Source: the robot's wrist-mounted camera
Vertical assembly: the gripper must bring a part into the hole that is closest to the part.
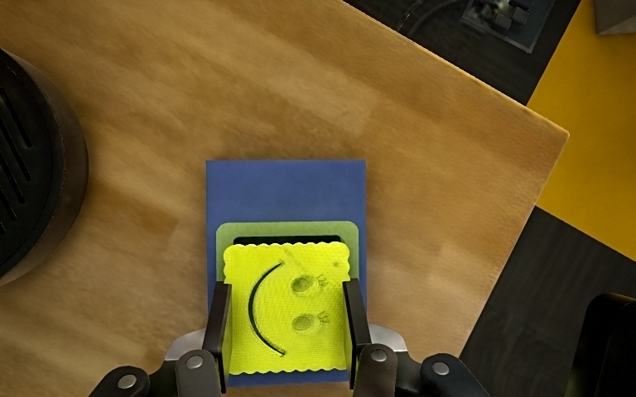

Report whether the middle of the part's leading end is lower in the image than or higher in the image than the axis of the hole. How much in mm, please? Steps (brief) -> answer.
Leading end at [288, 299], hole at [288, 292]
Gap along the axis ≈ 3.3 mm
Pushed straight in, it lands at [288, 297]
Its miss has a component of 4.8 px down in the image
Scale that way ≈ 2.21 px/mm
Offset = 4.8 / 2.21 = 2.2 mm
Final answer: Lower, 2.2 mm

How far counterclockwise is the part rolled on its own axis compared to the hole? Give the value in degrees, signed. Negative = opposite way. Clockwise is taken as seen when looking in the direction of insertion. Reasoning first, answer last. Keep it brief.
Across its leading end, its midline runs from [230, 301] to [345, 297]
Matched to the hole, that would run from [230, 300] to [345, 298]
So it's rolled about 1° counterclockwise
Final answer: 1

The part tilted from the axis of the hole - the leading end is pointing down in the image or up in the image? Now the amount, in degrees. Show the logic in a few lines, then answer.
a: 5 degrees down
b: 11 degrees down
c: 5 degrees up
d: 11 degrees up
Leading end at [288, 299]
20 mm back along its center line: [288, 307]
If it were straight, that would be at [289, 311]
The difference has a component of 4.1 px up in the image
At about 2.49 px/mm, that's 4.1 / 2.49 = 1.6 mm
Its back end leans asin(1.6 / 20) = 5° that way, so its leading end points down in the image
Final answer: a
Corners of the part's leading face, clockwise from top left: [229, 243], [343, 240], [346, 355], [231, 360]
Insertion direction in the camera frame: [-0.09, -0.01, 1.00]
